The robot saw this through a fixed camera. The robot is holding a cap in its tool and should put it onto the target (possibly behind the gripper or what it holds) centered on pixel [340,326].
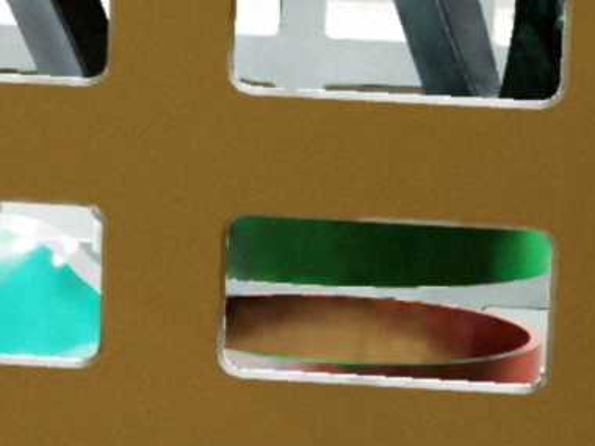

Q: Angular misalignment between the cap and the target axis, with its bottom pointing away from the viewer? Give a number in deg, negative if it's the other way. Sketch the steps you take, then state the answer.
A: Bottom at (321, 255)
10 mm back along its center line: (324, 187)
If it were straight, that would be at (324, 187)
The difference has a component of 0.2 px away from the viewer
At about 0.86 px/mm, that's 0.2 / 0.86 = 0.2 mm
Its rear end leans asin(0.2 / 10) = 1° that way, so its bottom points toward the viewer
Answer: -1
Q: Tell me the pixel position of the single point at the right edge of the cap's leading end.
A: (552, 265)
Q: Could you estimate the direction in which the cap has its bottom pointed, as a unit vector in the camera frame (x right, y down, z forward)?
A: [-0.03, 1.00, 0.08]
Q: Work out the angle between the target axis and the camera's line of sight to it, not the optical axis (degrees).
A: 80
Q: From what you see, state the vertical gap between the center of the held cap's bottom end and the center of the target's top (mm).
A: 10.6
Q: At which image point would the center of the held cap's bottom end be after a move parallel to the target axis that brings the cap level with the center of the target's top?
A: (318, 326)
